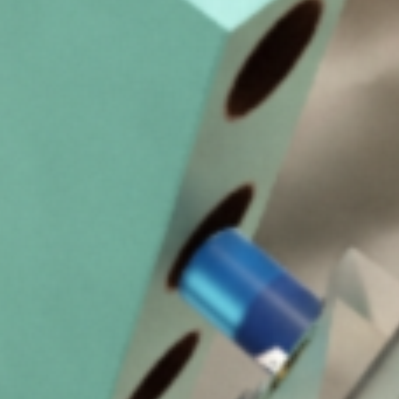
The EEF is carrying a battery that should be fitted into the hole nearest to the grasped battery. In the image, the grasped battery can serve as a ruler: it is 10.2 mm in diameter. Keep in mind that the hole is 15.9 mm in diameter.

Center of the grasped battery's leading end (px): (205, 260)
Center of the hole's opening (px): (211, 237)
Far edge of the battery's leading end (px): (215, 268)
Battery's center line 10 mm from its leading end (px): (267, 312)
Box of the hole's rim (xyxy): [168, 185, 252, 288]
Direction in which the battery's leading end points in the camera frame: [-0.75, -0.56, 0.35]
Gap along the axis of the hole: 3.0 mm
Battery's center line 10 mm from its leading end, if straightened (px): (269, 312)
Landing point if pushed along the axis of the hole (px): (186, 244)

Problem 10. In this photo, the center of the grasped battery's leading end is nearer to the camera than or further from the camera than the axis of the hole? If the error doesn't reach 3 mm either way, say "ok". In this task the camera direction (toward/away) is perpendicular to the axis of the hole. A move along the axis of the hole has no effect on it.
Nearer
